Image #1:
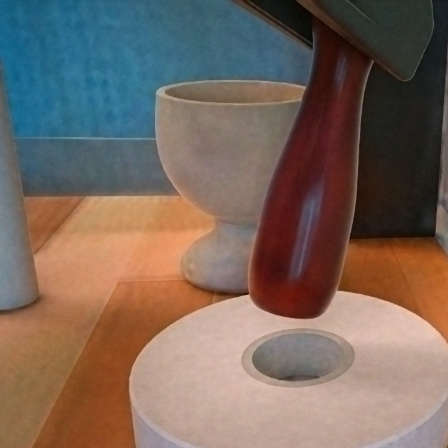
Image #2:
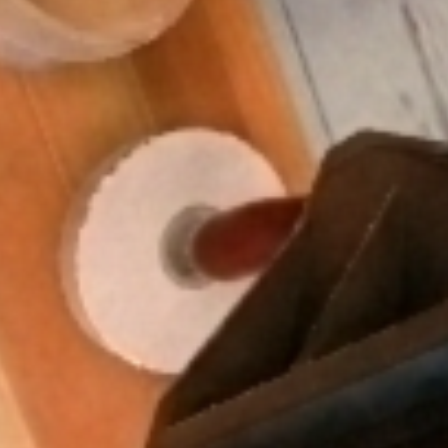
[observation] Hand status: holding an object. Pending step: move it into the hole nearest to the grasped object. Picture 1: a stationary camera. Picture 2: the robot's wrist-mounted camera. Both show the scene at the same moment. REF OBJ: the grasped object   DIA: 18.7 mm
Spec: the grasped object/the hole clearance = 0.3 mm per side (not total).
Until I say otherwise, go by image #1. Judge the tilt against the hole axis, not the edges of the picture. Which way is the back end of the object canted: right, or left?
It's canted right.
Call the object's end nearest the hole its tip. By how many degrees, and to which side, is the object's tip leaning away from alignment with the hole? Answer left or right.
13 degrees, left
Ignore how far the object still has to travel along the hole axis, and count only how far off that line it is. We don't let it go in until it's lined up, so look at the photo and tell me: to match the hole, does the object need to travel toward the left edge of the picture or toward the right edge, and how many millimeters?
Toward the right edge, 2.1 mm
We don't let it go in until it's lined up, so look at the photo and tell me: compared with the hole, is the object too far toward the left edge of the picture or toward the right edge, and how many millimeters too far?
Toward the left edge, 2.1 mm
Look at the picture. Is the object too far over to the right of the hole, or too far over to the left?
left
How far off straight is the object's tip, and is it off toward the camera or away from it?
9°, toward the camera
